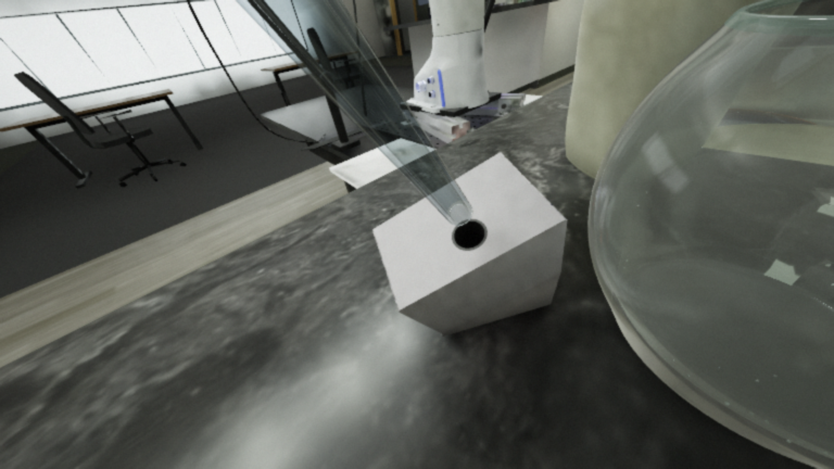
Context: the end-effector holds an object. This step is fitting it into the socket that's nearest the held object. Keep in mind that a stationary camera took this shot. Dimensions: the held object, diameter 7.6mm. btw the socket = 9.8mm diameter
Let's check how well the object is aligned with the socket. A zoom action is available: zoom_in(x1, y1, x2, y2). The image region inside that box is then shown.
zoom_in(370, 120, 540, 290)
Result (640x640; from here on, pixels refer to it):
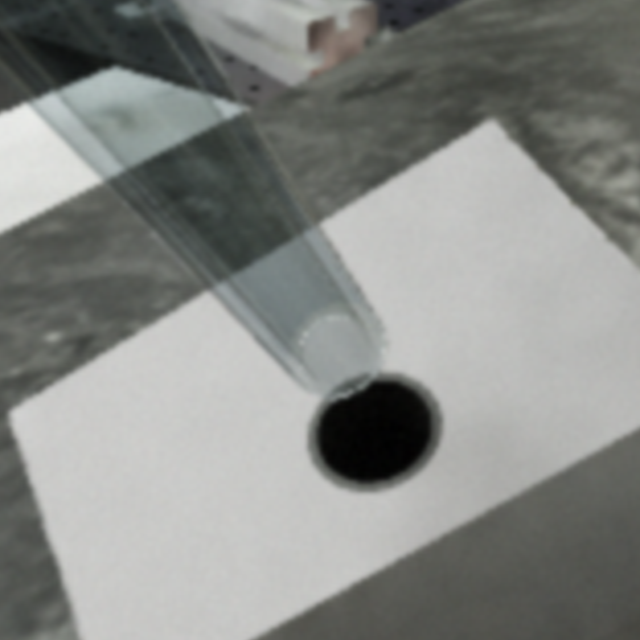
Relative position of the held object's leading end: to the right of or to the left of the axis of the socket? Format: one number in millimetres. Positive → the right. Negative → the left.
0
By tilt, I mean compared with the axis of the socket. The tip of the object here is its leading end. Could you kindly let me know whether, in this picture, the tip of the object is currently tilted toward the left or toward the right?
The tip is tilted toward the right.
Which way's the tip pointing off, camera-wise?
Away from the camera.
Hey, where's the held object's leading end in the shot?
(338, 351)
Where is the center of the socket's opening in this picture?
(373, 430)
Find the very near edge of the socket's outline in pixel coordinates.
(396, 476)
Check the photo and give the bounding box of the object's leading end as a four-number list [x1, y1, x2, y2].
[289, 304, 388, 399]
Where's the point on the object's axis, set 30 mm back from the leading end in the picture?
(167, 134)
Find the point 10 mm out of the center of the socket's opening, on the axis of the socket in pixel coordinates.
(342, 369)
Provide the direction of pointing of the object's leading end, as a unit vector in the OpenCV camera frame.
[0.42, 0.28, 0.87]
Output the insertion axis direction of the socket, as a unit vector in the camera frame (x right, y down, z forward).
[0.40, 0.47, 0.79]
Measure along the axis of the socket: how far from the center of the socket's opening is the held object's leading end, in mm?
12 mm
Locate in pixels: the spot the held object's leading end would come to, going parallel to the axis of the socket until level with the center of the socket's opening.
(376, 428)
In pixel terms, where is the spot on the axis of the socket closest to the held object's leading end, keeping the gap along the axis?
(334, 353)
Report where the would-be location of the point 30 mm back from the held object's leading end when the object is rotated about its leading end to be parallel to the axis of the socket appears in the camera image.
(179, 35)
